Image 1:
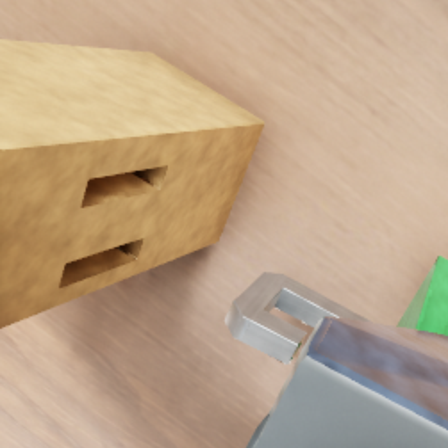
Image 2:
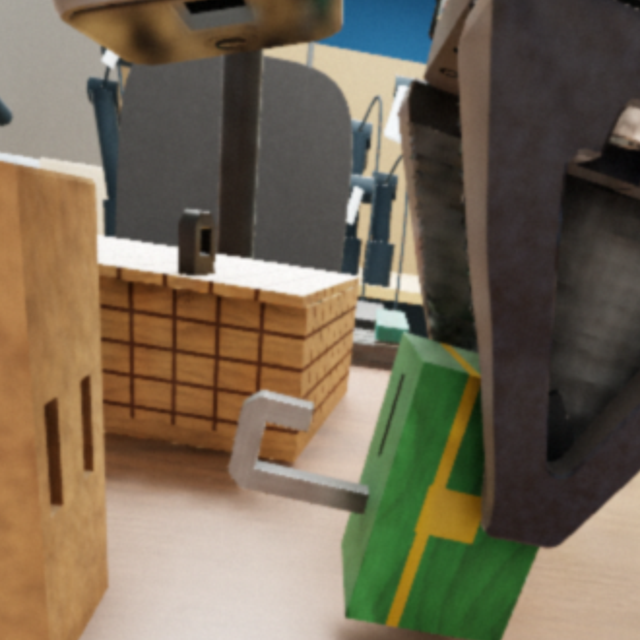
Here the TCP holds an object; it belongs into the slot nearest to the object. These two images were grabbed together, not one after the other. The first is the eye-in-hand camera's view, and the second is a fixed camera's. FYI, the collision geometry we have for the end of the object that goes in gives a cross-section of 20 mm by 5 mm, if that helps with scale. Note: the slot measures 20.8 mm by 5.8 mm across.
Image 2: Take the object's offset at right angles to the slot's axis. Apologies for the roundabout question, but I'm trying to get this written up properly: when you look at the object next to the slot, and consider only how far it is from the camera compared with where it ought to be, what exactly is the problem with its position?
It's too close to the camera
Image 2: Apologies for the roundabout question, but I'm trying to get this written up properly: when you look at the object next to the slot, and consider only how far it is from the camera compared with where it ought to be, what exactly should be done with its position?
Move it farther from the camera
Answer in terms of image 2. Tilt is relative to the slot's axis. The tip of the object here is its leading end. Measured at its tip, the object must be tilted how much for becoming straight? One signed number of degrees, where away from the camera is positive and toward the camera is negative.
+2°
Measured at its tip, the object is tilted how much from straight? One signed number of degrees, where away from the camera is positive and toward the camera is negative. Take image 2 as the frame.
-2°
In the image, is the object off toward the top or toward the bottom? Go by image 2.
Top
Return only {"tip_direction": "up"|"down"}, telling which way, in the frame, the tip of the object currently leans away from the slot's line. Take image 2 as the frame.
{"tip_direction": "up"}
